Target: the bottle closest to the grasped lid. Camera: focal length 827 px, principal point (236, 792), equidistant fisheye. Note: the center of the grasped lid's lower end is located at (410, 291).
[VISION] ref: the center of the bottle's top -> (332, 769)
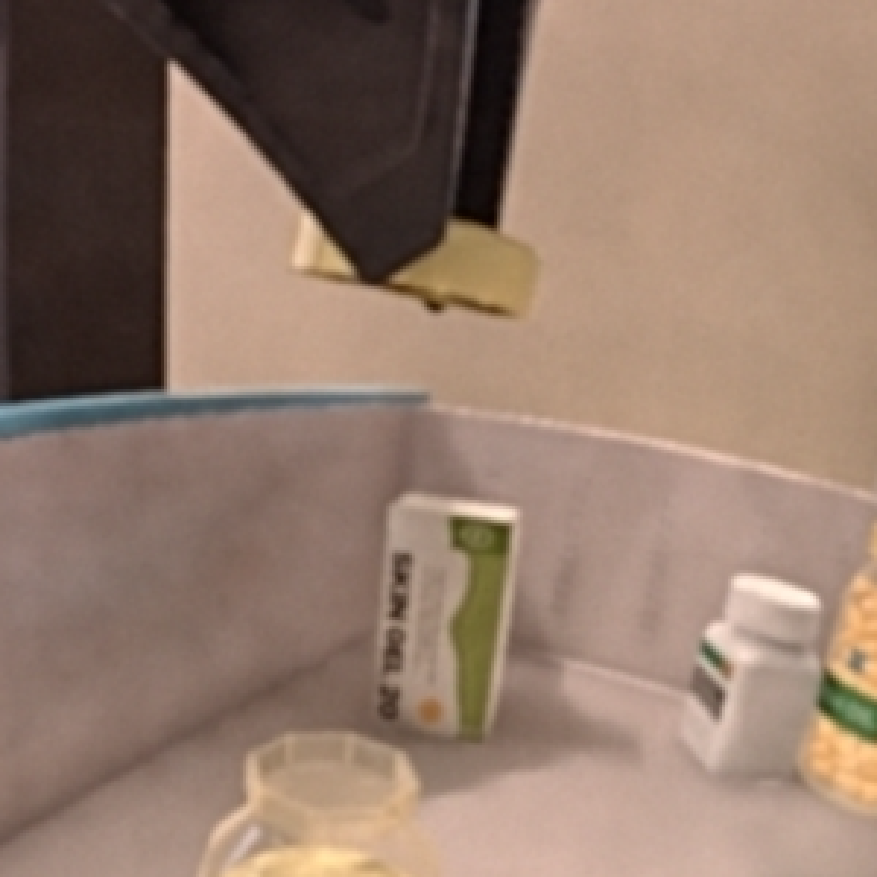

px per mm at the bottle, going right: 5.7
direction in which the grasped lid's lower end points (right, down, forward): [-0.14, 0.83, 0.54]
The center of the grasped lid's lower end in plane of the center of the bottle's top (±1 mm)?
no
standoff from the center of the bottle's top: 81 mm
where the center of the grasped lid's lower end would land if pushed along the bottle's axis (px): (375, 771)
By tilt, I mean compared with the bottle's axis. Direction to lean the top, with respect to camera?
Away from the camera.
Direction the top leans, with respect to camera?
Toward the camera.
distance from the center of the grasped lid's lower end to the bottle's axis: 8 mm
